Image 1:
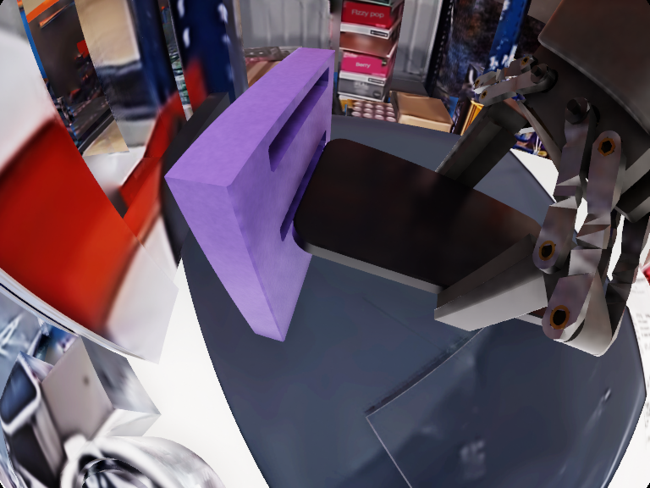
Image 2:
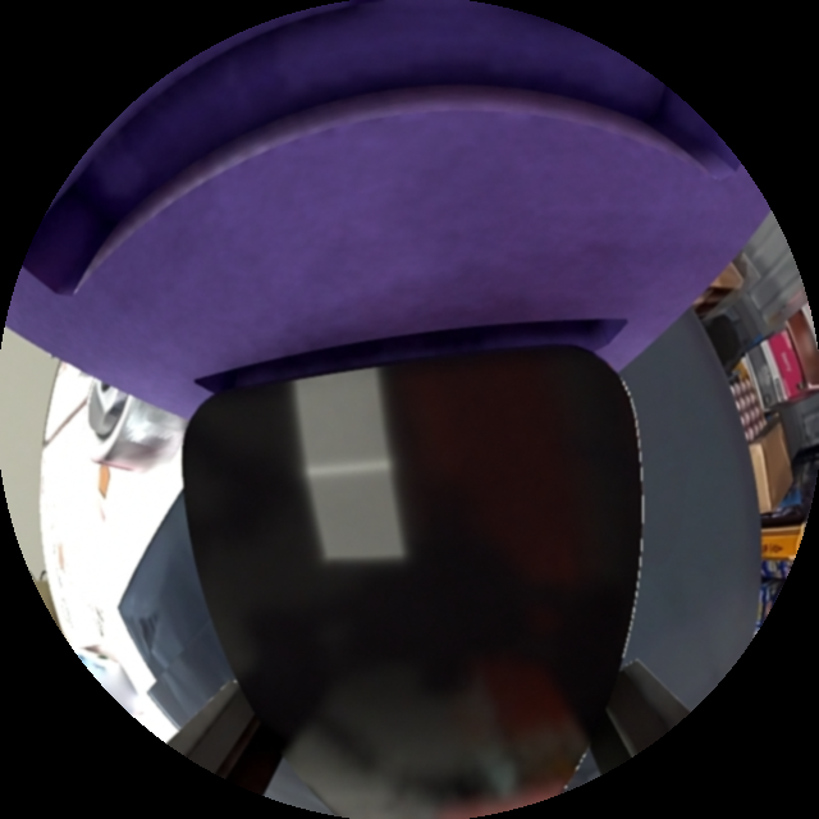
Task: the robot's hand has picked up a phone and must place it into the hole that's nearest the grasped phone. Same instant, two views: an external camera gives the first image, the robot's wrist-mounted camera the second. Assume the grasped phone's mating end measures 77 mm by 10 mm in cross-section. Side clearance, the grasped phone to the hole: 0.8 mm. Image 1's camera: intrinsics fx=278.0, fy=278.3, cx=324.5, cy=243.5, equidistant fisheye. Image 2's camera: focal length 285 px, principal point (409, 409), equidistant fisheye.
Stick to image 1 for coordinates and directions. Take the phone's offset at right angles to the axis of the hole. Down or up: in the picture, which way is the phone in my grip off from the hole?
down

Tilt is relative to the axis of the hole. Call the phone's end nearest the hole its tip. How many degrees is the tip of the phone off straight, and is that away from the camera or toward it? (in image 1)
6.0°, toward the camera

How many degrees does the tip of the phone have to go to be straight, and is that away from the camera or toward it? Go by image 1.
6.0°, away from the camera

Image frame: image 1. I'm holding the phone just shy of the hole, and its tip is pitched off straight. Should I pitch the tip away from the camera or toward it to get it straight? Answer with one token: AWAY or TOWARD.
AWAY

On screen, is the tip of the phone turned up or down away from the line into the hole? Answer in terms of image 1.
up

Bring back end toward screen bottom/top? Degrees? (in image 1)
Toward screen top, 7.0°

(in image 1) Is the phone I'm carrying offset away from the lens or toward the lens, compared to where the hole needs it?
It's offset toward the lens.

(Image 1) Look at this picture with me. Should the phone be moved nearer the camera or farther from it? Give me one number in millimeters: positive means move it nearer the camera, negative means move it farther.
-3 mm

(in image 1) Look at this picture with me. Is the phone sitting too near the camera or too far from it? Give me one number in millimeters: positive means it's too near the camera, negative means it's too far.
+3 mm
